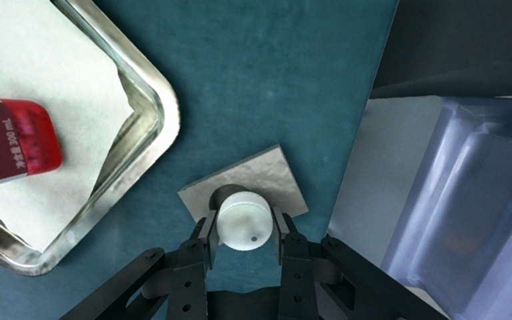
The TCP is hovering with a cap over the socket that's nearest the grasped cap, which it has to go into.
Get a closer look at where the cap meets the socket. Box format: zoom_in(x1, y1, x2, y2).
zoom_in(180, 150, 300, 270)
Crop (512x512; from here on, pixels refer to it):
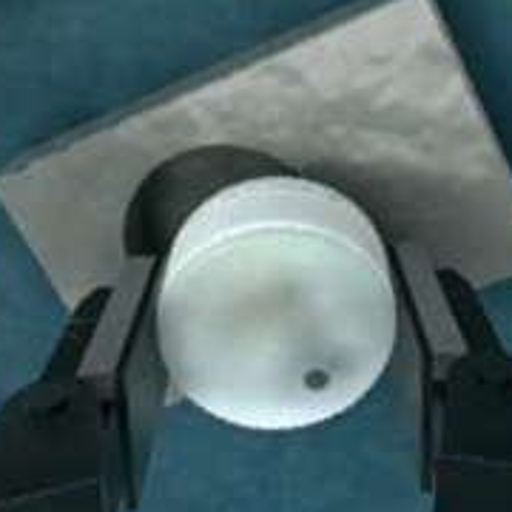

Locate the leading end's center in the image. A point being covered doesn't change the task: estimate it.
[278, 272]

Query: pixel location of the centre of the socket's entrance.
[227, 243]

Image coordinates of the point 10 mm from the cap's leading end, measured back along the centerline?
[277, 305]

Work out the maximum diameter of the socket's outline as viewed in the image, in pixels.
212

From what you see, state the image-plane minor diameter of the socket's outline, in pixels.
187

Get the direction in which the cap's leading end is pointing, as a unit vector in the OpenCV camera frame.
[-0.05, -0.28, 0.96]

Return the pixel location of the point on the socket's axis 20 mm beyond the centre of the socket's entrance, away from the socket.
[207, 304]

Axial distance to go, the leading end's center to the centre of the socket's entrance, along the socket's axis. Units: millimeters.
5.8 mm

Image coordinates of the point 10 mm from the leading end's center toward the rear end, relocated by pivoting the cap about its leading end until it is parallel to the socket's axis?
[271, 304]

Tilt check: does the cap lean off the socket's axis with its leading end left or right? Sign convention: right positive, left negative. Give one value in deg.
-6

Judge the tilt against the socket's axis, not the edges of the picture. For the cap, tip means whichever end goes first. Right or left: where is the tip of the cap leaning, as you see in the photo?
left
